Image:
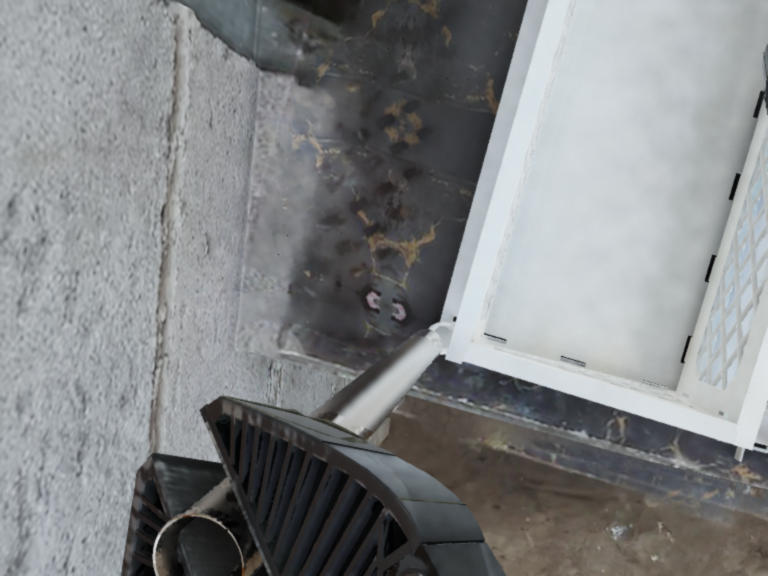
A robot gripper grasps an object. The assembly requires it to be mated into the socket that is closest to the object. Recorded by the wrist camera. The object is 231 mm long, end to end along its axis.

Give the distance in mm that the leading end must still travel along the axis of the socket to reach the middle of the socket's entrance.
Can't tell exactly from nearly end-on: roughly 68 to 112 mm. A look from the side would settle it.
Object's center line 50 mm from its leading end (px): [408, 362]
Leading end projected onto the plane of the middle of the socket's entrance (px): [445, 335]
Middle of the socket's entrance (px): [441, 338]
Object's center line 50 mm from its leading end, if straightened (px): [412, 352]
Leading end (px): [426, 344]
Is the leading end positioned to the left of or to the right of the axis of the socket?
Right
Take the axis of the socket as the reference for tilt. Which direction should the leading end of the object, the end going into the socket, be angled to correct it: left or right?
left
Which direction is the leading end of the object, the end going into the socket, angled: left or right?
right
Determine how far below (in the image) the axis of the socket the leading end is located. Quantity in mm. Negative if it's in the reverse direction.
-2.0
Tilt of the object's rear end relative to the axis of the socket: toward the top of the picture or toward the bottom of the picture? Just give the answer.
Down
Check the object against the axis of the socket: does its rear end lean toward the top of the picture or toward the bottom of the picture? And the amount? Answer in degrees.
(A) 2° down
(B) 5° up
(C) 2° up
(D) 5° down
D
